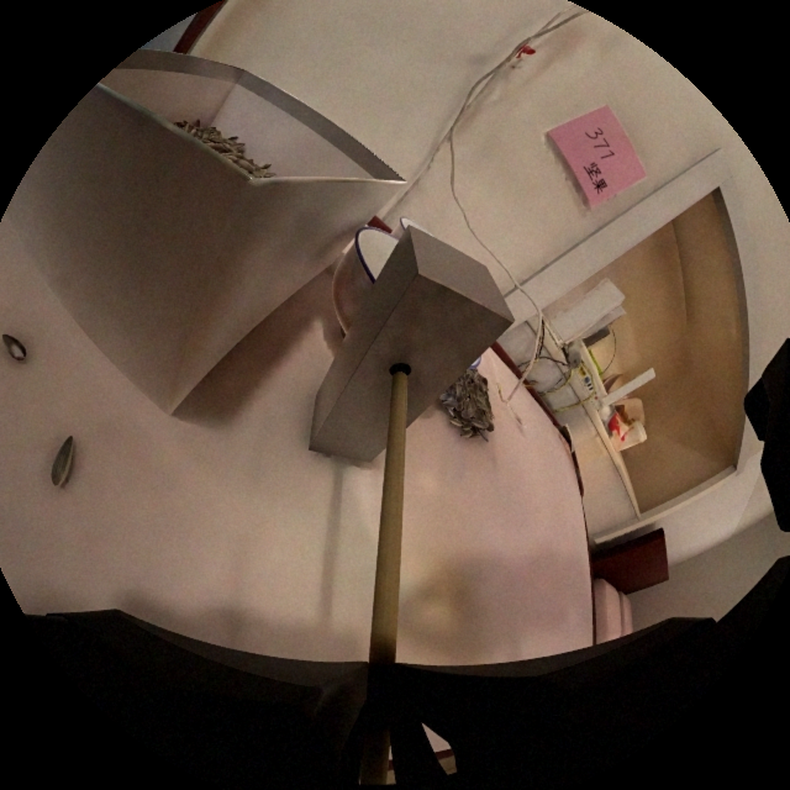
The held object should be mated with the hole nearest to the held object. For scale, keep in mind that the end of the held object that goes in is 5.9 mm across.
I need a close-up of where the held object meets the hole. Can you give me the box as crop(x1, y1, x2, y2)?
crop(320, 330, 450, 460)
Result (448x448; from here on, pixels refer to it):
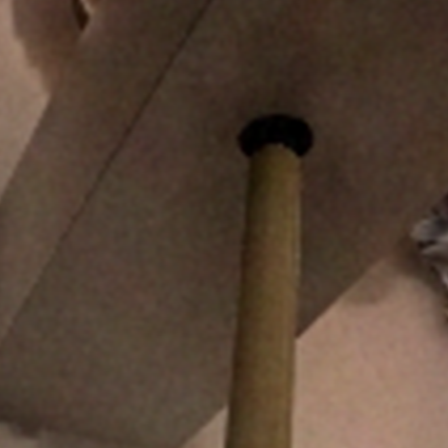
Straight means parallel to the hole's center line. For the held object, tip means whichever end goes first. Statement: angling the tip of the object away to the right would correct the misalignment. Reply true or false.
false
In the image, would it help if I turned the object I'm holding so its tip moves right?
No
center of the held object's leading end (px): (275, 155)
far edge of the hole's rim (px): (277, 162)
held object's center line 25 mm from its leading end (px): (263, 359)
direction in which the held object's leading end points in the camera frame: [0.06, -0.81, 0.58]
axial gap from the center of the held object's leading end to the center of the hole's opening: 1.6 mm
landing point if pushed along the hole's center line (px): (274, 144)
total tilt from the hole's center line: 5.4°
